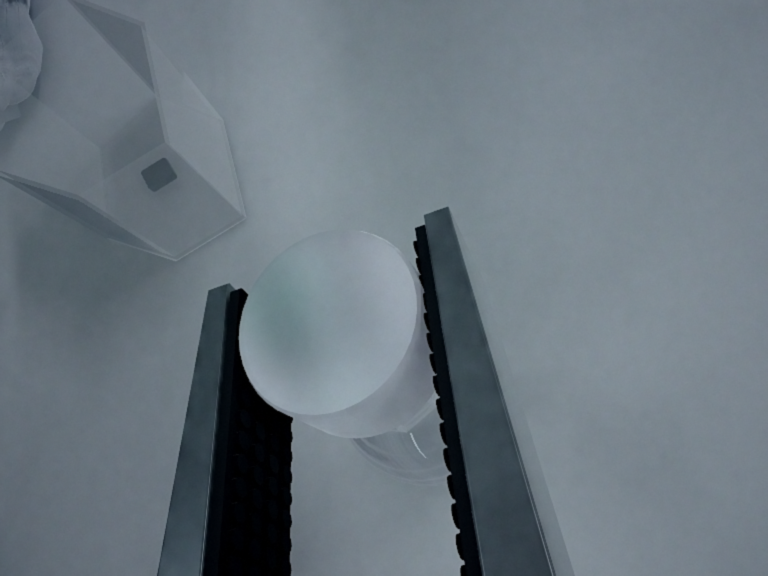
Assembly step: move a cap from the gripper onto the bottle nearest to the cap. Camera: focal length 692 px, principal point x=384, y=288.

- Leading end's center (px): x=366, y=350
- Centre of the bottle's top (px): x=380, y=375
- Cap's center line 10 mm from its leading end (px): x=344, y=333
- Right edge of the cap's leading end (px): x=451, y=342
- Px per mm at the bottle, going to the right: 4.0
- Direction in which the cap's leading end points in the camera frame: [0.35, 0.38, 0.86]
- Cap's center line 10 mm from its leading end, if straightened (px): x=355, y=341
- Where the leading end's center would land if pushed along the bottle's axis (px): x=398, y=378

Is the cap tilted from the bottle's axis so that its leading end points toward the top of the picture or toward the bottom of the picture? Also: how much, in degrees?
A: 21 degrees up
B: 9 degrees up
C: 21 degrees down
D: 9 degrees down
D

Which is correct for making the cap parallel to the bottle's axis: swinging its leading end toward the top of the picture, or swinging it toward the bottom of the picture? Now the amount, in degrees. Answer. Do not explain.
9 degrees up

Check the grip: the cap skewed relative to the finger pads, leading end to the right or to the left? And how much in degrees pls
0 degrees

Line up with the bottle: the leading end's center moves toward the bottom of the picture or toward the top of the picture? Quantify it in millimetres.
1 mm up

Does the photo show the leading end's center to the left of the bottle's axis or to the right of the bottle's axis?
Right

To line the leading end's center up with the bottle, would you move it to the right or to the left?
Left

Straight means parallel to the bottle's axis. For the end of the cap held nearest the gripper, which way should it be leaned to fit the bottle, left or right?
right

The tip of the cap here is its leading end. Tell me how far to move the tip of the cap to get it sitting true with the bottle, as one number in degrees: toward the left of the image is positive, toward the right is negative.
11°
